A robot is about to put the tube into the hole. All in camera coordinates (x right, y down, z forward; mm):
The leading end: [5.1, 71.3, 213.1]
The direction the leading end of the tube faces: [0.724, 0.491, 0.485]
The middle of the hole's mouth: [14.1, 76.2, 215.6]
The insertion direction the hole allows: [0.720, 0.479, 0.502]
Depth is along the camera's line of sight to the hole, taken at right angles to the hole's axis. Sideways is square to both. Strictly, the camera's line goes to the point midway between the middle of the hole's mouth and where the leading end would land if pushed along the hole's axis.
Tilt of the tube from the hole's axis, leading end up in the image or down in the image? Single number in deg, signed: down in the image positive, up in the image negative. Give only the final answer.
1
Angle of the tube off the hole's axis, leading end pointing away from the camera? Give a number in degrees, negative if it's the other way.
-1
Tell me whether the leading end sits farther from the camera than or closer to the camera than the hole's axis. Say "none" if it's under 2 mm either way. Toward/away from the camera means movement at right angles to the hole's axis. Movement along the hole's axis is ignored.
Farther
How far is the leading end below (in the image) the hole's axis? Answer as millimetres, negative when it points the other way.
-0.1
